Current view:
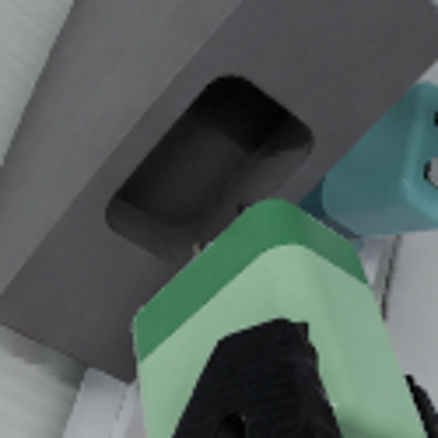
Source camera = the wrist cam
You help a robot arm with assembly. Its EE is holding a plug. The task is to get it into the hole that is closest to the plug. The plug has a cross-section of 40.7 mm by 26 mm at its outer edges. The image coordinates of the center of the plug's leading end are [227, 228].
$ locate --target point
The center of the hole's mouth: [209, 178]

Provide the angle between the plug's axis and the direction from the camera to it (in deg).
42°
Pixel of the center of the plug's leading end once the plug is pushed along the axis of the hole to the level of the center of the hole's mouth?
[206, 178]
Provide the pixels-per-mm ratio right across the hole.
4.6
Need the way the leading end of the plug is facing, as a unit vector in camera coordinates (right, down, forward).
[-0.21, -0.78, 0.60]
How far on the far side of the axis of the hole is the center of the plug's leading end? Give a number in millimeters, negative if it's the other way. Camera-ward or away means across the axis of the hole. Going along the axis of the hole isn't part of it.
0
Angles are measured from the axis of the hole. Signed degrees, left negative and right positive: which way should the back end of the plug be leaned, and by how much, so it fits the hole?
+6°
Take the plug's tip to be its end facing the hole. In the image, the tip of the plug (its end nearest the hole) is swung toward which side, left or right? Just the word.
right
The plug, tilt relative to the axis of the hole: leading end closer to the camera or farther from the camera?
closer
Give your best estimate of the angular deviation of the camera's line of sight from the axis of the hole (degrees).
31°
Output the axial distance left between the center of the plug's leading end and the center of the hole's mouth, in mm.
21 mm
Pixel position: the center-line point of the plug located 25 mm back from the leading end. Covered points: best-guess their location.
[250, 320]
